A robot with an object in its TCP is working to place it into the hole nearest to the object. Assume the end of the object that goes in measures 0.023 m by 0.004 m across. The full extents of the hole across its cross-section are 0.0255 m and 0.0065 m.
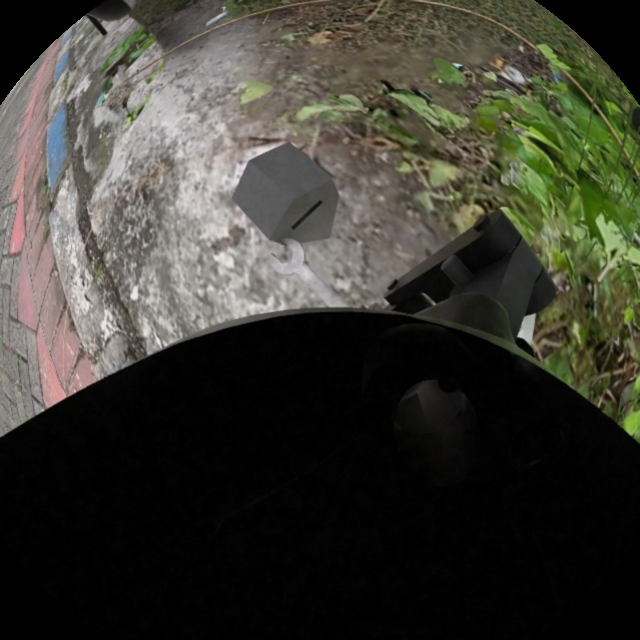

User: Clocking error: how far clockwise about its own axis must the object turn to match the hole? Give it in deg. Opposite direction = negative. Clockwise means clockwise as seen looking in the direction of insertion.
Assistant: 3

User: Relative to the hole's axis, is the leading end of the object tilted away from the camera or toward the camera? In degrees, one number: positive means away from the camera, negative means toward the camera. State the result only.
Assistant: 3

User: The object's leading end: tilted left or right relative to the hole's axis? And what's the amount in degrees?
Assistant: 4° left

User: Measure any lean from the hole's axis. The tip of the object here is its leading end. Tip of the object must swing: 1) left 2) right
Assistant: 2

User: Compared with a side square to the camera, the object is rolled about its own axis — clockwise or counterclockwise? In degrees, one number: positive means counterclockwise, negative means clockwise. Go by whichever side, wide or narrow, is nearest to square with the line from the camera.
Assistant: 12

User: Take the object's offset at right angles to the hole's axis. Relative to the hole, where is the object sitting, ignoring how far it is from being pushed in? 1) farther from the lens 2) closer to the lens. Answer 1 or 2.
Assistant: 1

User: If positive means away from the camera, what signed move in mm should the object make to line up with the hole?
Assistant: -2.7 mm

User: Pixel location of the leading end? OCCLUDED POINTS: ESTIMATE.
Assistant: (277, 246)

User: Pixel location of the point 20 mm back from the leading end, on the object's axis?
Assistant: (298, 267)

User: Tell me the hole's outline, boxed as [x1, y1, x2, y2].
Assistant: [290, 199, 322, 230]

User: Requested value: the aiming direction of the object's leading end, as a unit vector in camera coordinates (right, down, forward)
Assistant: [-0.70, -0.70, 0.12]

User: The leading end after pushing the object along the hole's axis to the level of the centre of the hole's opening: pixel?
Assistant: (276, 245)
